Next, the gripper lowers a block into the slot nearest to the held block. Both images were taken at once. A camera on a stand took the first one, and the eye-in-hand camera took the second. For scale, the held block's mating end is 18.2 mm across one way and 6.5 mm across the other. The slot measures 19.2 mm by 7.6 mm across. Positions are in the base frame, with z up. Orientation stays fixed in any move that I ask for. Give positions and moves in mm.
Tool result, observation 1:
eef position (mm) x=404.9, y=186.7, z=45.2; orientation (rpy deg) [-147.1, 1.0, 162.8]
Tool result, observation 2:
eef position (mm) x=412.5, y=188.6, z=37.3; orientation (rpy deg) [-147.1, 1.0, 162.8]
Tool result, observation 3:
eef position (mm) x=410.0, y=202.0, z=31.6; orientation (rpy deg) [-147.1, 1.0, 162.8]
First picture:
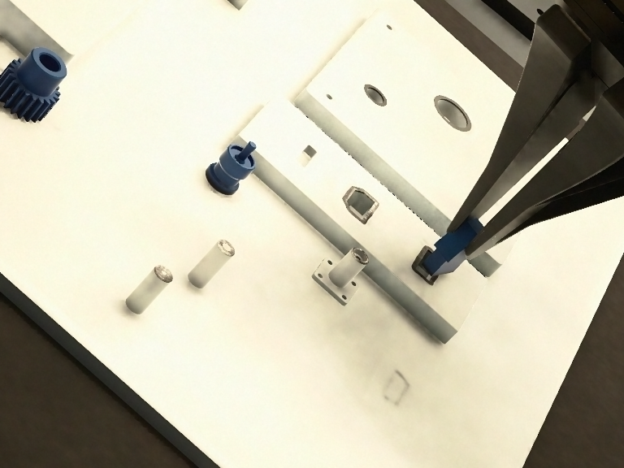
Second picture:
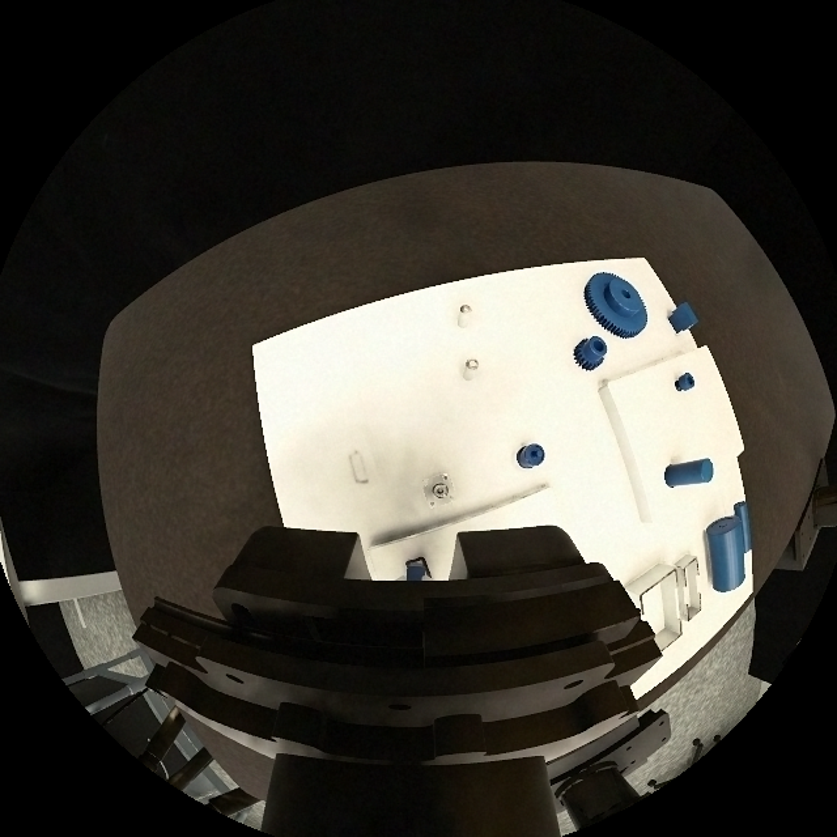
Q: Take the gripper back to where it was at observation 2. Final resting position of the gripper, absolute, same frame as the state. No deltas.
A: x=412.5, y=188.6, z=37.3
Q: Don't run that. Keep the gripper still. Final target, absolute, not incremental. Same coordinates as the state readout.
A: x=410.0, y=202.0, z=31.6
